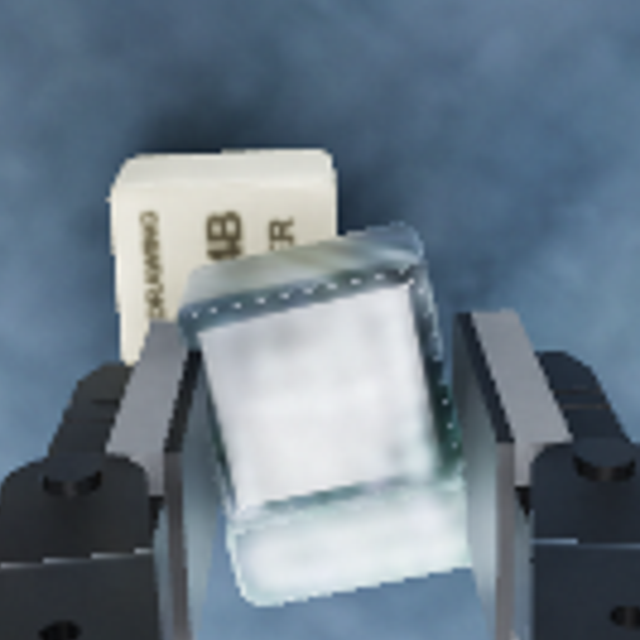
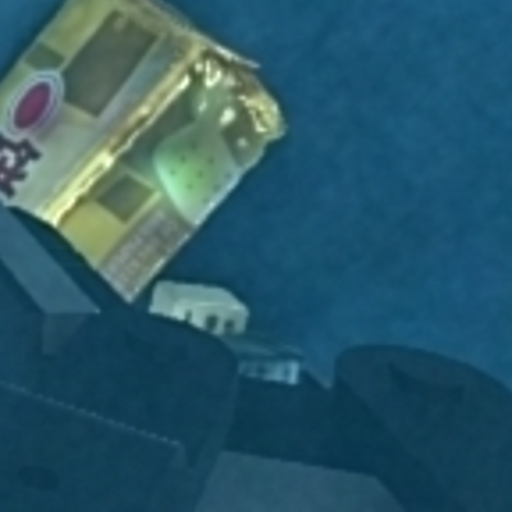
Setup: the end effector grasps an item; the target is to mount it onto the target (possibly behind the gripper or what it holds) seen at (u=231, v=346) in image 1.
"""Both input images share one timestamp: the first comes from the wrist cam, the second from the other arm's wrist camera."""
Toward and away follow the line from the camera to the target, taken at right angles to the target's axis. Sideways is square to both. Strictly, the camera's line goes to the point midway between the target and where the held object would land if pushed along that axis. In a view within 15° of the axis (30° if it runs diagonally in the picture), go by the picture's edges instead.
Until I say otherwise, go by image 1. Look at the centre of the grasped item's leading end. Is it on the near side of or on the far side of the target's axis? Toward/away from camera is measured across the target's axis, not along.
Far side
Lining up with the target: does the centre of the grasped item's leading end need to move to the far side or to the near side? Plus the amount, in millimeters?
3.4 mm to the near side
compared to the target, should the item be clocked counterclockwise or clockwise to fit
clockwise
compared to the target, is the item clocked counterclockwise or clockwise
counterclockwise
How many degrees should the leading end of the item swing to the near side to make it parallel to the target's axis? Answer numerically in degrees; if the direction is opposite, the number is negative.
0
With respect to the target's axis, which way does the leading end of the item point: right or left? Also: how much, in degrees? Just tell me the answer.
1° right
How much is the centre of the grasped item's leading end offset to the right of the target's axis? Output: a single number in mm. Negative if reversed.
11.8
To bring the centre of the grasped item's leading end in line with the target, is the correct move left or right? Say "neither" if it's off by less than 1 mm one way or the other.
Left
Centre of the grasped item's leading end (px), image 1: (331, 383)
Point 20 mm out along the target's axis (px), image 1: (223, 414)
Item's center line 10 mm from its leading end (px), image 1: (332, 418)
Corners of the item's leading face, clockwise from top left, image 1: (182, 265), (415, 216), (473, 495), (252, 539)
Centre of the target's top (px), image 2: (202, 358)
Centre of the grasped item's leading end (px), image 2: (236, 377)
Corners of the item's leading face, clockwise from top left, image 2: (199, 331), (279, 328), (272, 423), (194, 426)
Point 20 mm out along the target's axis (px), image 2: (236, 392)
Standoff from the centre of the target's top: 2.7 mm
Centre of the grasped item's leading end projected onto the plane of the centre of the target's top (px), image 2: (231, 373)
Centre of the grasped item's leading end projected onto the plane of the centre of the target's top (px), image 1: (331, 374)
